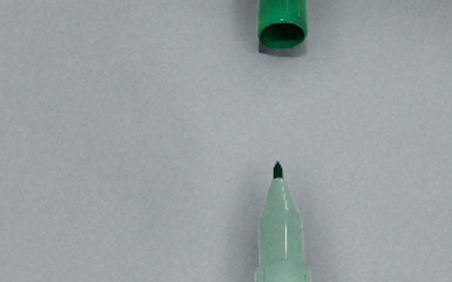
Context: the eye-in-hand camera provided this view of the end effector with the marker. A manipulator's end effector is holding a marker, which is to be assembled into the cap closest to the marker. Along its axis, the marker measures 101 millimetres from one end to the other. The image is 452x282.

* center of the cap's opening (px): (282, 35)
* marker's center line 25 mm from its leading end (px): (282, 272)
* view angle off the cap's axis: 56°
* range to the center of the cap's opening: 22.3 cm
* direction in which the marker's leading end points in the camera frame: [0.02, -0.91, 0.41]
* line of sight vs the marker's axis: 56°
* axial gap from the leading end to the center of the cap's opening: 30 mm
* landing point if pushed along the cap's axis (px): (277, 28)
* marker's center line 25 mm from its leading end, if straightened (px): (277, 279)
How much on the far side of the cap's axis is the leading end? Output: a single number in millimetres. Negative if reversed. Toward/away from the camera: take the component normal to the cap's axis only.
-3
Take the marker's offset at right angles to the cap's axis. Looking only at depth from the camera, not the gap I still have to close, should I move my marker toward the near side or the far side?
Toward the far side.
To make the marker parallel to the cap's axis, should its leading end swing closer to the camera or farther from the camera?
closer
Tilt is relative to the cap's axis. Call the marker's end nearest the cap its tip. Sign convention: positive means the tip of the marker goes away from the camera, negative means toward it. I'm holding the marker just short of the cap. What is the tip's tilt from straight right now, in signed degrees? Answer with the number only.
7
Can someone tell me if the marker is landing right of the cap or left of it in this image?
It's landing left of it.
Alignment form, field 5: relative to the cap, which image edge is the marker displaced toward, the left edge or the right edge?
Left edge
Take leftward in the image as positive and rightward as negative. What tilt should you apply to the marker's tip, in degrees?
-2°
